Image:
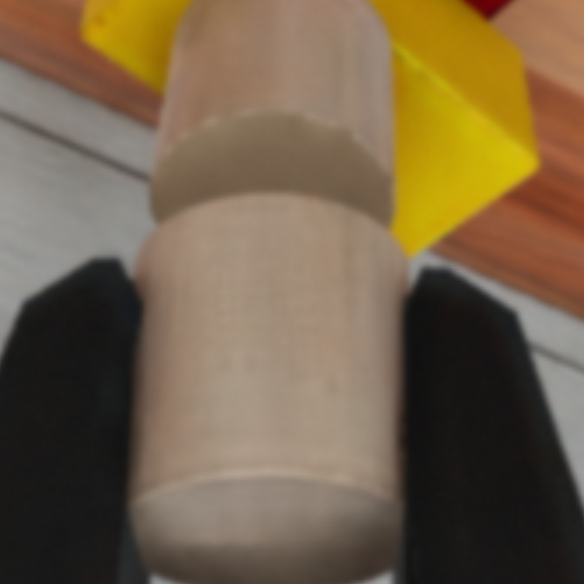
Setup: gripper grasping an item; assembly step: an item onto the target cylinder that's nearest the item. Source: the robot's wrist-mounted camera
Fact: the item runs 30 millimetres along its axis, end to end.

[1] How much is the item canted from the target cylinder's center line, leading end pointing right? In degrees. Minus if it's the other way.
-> -2

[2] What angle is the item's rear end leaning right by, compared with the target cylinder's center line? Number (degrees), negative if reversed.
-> 2

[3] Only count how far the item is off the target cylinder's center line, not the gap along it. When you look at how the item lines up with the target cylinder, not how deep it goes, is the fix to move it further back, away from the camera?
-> Yes

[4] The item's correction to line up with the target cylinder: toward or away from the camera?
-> Away

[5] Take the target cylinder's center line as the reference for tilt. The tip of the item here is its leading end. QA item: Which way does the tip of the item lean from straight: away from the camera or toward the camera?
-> The tip leans 11° toward the camera.

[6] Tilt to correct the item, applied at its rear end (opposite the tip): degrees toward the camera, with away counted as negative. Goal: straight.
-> 11°

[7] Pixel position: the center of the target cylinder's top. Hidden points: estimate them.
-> [272, 207]

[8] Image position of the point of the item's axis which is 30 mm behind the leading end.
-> [268, 541]

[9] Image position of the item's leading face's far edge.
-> [266, 340]

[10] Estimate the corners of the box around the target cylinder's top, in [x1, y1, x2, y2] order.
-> [148, 111, 394, 293]

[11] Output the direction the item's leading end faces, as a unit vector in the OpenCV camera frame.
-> [-0.01, -0.80, 0.61]

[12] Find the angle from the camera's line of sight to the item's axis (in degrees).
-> 57°

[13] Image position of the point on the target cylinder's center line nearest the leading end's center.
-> [267, 289]

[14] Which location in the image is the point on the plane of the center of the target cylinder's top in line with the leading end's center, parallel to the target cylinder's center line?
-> [277, 189]

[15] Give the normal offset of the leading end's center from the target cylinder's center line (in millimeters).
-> 2.9 mm
